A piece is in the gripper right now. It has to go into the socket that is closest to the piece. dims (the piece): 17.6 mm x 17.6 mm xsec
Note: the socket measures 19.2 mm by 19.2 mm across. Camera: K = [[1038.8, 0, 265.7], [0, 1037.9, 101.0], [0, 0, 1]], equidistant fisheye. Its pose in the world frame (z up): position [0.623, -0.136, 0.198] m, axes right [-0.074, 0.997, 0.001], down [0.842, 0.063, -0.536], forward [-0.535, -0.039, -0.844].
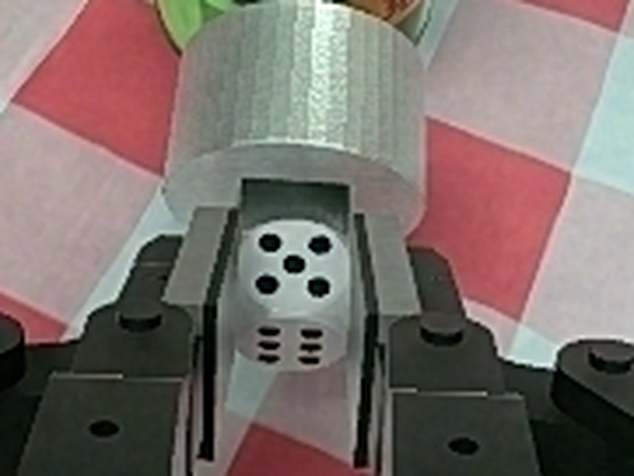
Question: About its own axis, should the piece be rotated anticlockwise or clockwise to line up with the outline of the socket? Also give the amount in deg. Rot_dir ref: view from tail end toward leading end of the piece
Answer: clockwise, 0.3°
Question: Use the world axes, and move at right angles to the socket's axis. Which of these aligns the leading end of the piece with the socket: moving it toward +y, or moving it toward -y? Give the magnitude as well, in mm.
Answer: -y, 1 mm
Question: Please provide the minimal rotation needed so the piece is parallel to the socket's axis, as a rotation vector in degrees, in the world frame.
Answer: [0, 10, -1]
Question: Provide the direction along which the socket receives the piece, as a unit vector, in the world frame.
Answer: [-1.00, 0.00, 0.00]
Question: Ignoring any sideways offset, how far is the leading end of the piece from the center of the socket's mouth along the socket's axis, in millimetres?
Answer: 8 mm
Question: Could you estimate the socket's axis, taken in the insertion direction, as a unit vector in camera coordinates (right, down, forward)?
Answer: [0.07, -0.84, 0.53]
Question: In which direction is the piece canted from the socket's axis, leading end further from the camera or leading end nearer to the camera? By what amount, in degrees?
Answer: further, 10.0°
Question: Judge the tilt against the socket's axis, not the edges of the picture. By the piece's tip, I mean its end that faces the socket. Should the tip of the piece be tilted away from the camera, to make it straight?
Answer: No
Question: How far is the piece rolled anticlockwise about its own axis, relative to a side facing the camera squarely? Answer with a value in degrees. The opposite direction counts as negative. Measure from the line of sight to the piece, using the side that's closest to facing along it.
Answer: 0.1
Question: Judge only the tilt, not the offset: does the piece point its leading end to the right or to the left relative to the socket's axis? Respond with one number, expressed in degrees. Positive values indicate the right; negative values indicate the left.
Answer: -0.7
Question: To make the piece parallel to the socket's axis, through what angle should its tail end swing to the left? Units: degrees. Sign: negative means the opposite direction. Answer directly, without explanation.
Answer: 0.7
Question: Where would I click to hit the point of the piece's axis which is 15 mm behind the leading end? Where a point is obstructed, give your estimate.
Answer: (290, 330)
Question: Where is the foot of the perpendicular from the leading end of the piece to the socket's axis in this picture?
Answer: (290, 253)
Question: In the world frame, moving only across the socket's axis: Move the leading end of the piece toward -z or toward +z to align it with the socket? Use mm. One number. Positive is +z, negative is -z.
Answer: -2
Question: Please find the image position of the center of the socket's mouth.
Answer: (293, 208)
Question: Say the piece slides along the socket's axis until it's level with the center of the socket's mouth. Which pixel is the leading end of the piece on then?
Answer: (298, 203)
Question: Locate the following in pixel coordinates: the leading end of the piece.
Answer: (295, 248)
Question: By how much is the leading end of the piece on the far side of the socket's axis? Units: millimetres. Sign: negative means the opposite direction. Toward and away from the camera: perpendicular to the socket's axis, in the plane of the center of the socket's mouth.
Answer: -2
